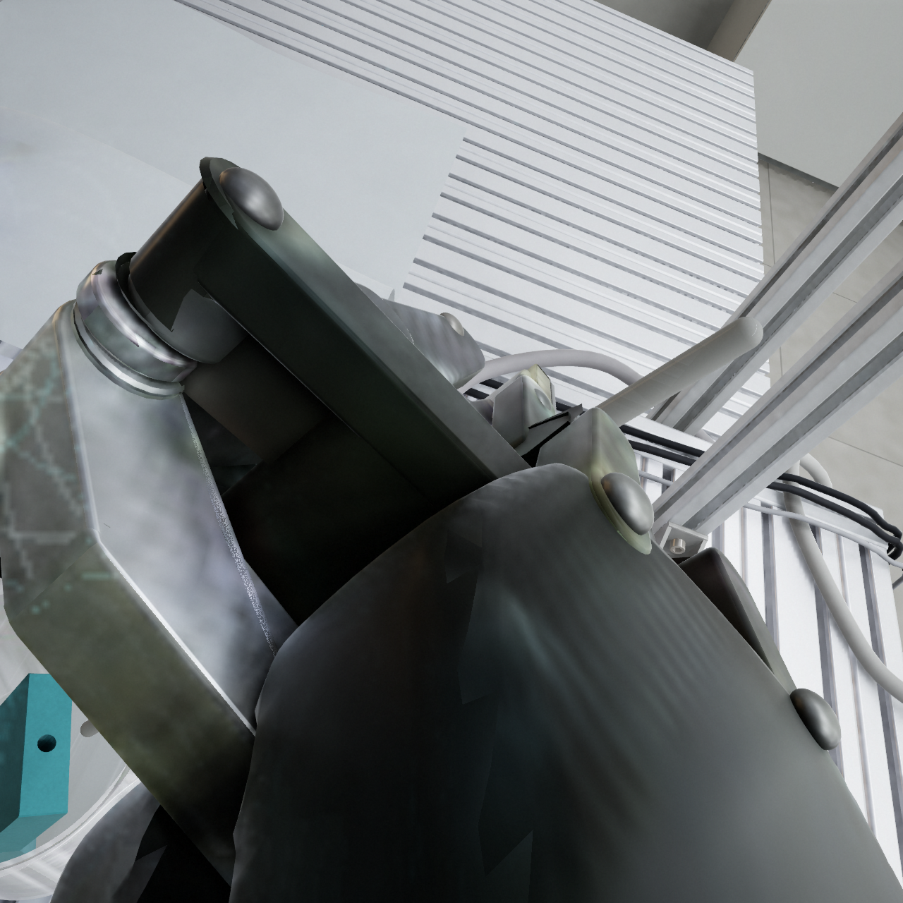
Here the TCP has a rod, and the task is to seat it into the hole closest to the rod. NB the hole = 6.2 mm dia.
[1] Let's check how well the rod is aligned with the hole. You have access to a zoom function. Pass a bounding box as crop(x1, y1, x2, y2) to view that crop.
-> crop(30, 690, 130, 790)
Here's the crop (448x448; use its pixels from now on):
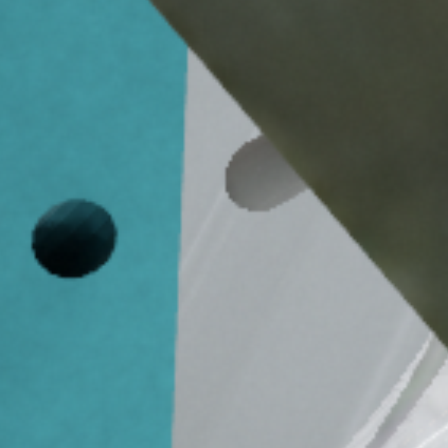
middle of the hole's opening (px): (74, 238)
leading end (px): (248, 183)
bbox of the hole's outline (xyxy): [31, 199, 116, 278]
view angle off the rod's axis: 25 degrees
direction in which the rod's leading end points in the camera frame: [-0.70, 0.47, 0.54]
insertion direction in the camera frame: [-0.65, 0.55, 0.52]
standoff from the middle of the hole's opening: 22.8 mm
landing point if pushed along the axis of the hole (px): (138, 283)

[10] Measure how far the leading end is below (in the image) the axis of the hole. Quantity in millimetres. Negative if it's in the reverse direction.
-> 1.9

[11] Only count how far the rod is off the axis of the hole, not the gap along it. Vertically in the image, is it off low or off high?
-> Low

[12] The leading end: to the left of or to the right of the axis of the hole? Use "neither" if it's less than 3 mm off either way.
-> right

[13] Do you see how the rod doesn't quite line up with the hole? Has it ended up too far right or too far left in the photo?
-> It's ended up too far right.

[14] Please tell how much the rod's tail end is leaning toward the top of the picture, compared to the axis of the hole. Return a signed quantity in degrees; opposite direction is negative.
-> -4
